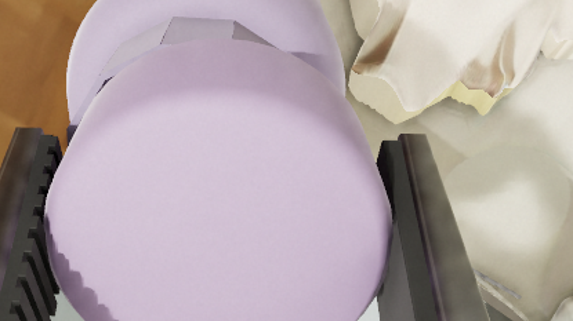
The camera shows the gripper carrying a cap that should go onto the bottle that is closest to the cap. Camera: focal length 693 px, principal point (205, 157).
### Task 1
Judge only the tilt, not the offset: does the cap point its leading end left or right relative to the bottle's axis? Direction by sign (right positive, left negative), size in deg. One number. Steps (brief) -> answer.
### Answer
Leading end at (220, 177)
20 mm back along its center line: (217, 237)
If it were straight, that would be at (215, 229)
The difference has a component of 2.8 px right
At about 6.1 px/mm, that's 2.8 / 6.1 = 0.5 mm
Its back end leans asin(0.5 / 20) = 1° that way, so its leading end points left
Answer: -1

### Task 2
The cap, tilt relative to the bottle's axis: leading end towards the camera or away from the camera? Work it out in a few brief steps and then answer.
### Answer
If it were straight, the cap would be seen about 25° from end-on
It's seen about 30° from end-on
Its back end leans 30 - 25 = 5° away from the camera, so its leading end points towards the camera
Answer: Towards

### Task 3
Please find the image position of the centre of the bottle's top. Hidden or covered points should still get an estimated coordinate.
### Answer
(190, 167)

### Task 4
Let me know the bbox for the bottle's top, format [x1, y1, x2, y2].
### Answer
[66, 45, 317, 274]

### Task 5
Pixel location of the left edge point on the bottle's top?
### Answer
(64, 149)

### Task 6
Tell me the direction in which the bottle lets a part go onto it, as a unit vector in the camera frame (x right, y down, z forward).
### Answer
[0.06, -0.40, 0.91]

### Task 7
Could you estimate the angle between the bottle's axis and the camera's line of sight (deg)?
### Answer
25°

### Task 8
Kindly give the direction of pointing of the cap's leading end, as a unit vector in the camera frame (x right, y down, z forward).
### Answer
[0.05, -0.47, 0.88]

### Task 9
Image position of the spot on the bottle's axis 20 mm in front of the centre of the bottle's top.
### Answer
(181, 217)

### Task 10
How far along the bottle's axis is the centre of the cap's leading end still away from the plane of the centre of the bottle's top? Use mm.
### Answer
3.2 mm

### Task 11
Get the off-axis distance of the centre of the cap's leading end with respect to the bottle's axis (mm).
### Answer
5.8 mm
